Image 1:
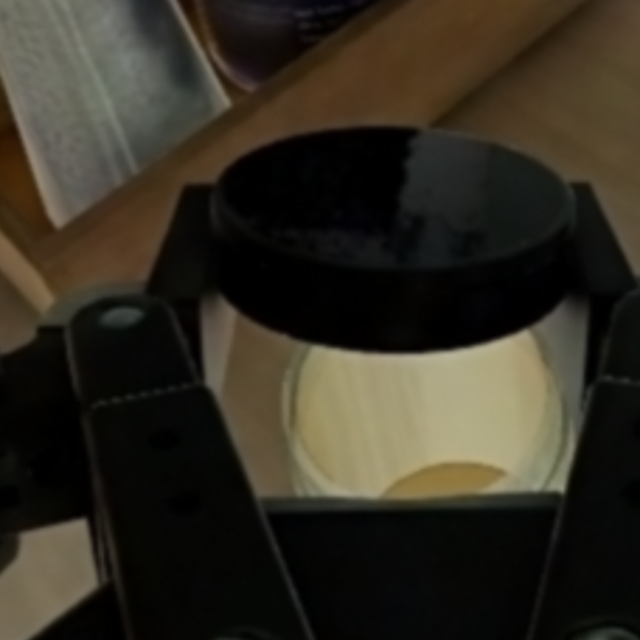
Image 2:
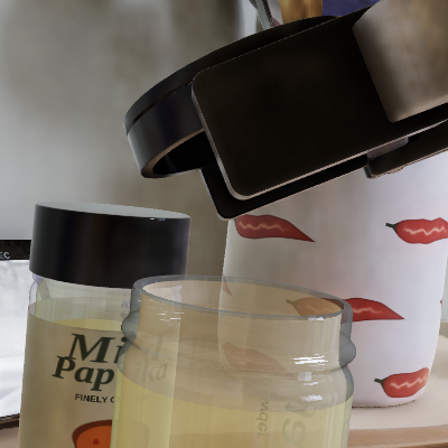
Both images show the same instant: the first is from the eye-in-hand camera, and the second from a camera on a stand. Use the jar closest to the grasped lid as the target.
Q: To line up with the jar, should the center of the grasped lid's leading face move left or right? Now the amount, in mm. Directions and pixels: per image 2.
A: Right, 0.2 mm

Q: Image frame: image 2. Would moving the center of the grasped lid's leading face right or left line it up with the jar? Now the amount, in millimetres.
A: Right, 0.2 mm

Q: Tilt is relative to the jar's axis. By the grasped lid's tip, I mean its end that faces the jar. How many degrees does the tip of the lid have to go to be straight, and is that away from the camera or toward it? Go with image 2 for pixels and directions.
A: 7.3°, away from the camera

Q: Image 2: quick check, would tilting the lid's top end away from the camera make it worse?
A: yes

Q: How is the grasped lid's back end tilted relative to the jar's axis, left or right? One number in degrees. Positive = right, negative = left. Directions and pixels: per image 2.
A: -27.7

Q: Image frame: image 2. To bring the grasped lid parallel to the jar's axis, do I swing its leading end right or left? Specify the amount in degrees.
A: Left, 27.7°
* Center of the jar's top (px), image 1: x=419, y=384
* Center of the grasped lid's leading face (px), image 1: x=392, y=261
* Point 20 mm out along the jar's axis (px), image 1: x=404, y=314
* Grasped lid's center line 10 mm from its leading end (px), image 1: x=394, y=195
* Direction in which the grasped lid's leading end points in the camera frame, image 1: [-0.04, 0.94, 0.33]
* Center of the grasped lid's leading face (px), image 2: x=256, y=129
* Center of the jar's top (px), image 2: x=241, y=292
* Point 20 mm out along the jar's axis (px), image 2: x=251, y=195
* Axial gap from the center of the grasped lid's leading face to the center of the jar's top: 33.3 mm
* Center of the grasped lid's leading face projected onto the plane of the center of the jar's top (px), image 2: x=240, y=292
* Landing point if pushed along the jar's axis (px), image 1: x=418, y=383

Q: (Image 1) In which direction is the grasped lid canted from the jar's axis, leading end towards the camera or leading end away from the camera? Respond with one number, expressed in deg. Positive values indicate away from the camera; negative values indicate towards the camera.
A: -25.9

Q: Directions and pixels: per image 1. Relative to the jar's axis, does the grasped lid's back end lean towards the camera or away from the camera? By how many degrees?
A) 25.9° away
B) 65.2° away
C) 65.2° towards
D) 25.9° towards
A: A
